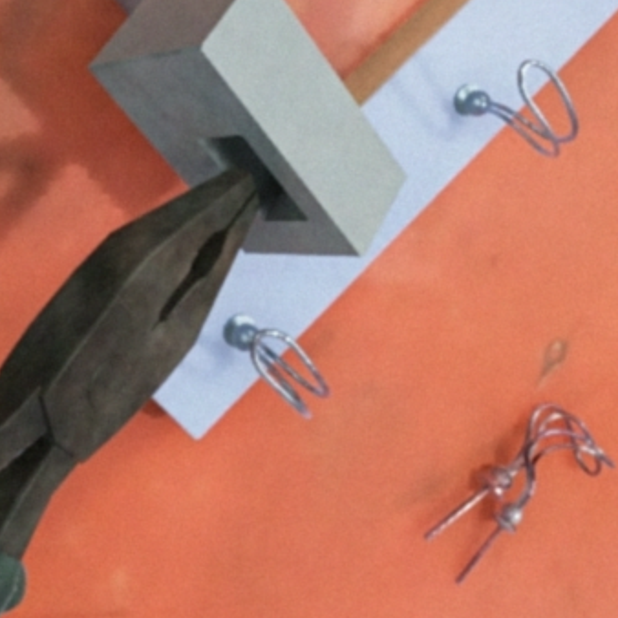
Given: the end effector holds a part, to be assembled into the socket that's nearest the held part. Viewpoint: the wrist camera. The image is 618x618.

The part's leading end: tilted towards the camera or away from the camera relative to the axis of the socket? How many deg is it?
Away, 1 degree

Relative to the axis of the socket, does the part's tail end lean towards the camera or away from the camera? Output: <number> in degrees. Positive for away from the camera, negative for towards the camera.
-1

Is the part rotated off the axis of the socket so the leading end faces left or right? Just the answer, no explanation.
Right

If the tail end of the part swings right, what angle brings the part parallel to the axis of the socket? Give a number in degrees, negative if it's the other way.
+8

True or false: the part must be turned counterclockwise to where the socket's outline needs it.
True

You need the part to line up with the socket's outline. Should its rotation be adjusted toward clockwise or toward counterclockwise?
It should be adjusted toward counterclockwise.

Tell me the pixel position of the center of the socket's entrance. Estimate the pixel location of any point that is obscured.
(253, 180)

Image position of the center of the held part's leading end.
(247, 184)

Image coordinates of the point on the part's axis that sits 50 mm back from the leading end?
(58, 397)

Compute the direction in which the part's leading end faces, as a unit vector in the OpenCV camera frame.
[0.57, -0.62, 0.54]

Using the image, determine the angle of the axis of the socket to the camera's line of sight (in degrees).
61 degrees

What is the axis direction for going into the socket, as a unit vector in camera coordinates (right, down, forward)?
[0.47, -0.70, 0.53]

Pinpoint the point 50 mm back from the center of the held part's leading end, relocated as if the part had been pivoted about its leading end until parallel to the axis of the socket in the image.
(92, 426)

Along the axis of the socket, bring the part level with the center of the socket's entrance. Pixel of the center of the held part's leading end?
(251, 178)
